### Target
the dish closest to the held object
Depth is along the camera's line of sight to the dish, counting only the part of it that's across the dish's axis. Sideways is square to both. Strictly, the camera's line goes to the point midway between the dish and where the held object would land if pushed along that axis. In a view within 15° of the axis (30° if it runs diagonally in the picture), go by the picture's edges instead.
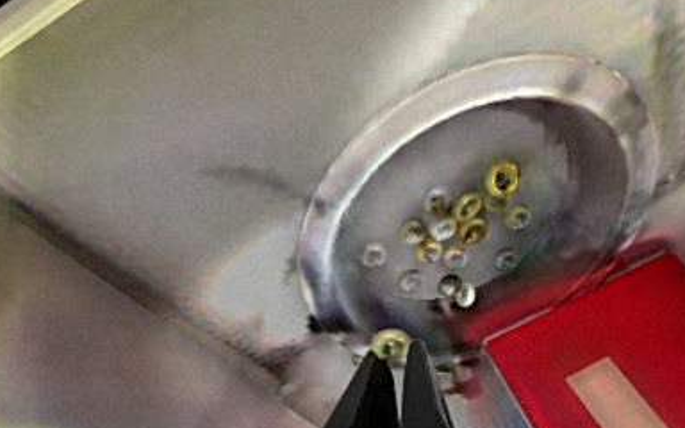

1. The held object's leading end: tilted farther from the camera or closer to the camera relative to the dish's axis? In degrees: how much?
5 deg farther
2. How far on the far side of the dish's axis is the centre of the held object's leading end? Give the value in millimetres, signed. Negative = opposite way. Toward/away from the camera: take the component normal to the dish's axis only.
-12
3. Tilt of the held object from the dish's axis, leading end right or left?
Right
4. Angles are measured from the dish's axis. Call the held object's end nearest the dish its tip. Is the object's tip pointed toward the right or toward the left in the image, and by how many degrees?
Toward the right, 12°
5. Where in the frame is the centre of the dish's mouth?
(477, 259)
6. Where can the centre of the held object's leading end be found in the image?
(391, 340)
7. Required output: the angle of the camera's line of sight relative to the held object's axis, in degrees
50
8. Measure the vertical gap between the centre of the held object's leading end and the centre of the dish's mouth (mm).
26
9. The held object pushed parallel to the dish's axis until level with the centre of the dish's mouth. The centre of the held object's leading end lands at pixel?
(371, 275)
